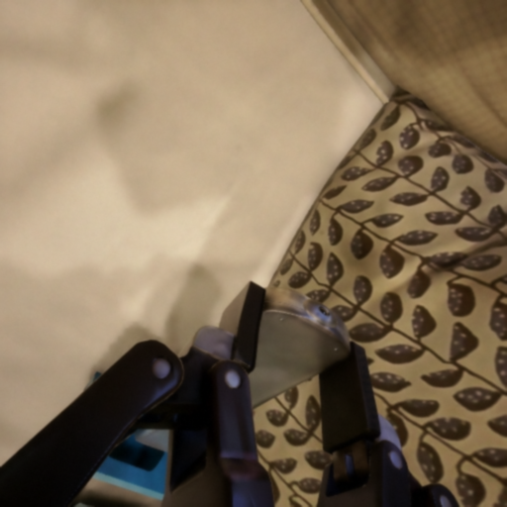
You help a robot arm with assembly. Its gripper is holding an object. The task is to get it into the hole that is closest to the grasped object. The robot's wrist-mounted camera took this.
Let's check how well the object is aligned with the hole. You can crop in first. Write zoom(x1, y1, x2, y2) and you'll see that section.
zoom(70, 357, 220, 507)
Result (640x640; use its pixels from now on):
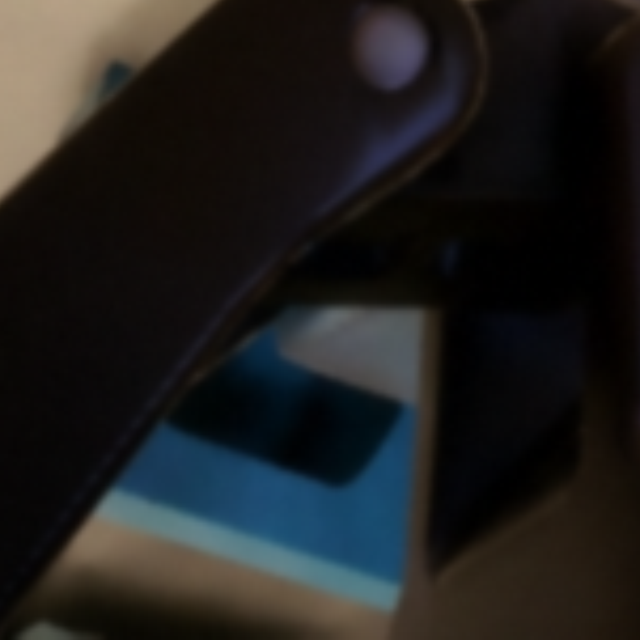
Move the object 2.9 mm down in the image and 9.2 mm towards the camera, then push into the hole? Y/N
No. Swing the object's rear end 12° down in the image and 8° away from the camera, pivoting on its leading end. Then make that move, and guide it straight in.
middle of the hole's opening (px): [287, 374]
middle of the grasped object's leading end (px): [351, 347]
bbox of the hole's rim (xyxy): [159, 256, 418, 486]
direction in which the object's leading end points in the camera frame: [-0.56, 0.60, 0.57]
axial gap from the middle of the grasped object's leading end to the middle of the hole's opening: 2.1 mm
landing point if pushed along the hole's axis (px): [344, 348]
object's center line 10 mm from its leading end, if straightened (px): [384, 345]
